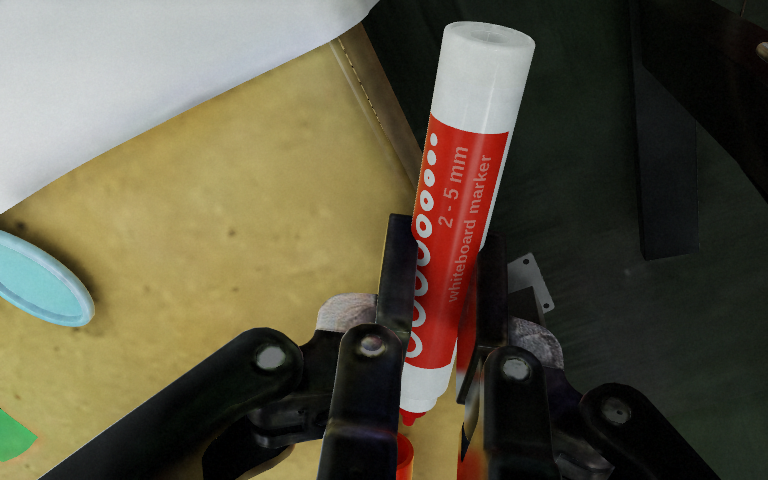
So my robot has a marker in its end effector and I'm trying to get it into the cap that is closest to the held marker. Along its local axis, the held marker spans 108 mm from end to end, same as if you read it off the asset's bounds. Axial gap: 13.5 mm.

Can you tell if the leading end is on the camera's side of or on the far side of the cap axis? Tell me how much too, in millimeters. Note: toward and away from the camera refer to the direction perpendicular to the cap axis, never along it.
camera's side, 2.1 mm
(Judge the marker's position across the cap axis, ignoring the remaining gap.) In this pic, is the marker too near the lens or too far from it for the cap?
Too near
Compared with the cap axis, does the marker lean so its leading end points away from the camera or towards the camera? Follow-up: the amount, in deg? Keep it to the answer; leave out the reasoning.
away, 2°
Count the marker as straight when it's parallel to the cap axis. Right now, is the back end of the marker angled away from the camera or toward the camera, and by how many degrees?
Toward the camera, 2 degrees
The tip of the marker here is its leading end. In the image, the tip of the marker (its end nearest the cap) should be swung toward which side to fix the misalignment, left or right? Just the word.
right
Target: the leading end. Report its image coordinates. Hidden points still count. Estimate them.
(408, 421)
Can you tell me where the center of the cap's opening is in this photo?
(385, 449)
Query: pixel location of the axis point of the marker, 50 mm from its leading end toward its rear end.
(439, 273)
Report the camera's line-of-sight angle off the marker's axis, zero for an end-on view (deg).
45°
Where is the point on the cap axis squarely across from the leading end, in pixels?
(389, 414)
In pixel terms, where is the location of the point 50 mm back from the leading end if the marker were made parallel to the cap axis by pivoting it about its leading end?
(426, 268)
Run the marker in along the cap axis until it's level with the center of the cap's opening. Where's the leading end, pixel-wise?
(403, 457)
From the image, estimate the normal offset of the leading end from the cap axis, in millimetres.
5.8 mm
